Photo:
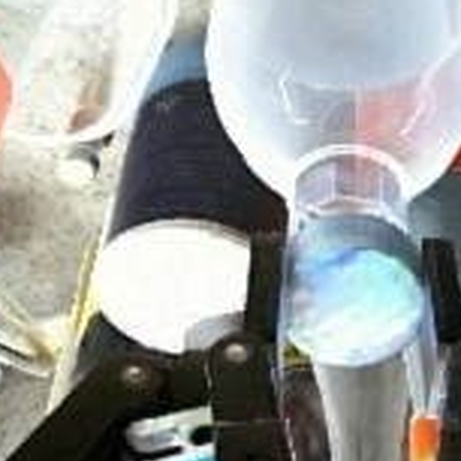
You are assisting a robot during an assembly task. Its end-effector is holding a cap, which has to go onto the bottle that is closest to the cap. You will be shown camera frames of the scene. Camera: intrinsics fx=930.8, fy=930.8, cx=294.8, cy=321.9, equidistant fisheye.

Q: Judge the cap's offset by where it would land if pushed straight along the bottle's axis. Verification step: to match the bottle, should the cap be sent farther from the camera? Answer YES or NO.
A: NO

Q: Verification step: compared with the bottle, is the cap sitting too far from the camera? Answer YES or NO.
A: YES

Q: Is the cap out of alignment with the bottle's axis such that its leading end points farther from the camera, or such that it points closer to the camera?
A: Farther

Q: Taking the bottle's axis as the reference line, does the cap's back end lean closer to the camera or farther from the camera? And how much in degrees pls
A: 15° closer

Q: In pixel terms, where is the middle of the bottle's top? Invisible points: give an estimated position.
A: (347, 236)

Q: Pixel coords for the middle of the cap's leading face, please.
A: (351, 273)

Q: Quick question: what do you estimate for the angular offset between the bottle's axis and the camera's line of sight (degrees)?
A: 47

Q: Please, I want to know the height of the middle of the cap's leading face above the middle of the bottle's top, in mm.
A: 6.0

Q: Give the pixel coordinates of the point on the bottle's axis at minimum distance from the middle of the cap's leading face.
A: (346, 256)

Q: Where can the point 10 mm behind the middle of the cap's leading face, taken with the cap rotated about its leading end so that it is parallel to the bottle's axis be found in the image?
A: (350, 307)

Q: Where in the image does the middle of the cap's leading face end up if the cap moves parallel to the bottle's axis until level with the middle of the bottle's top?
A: (351, 253)
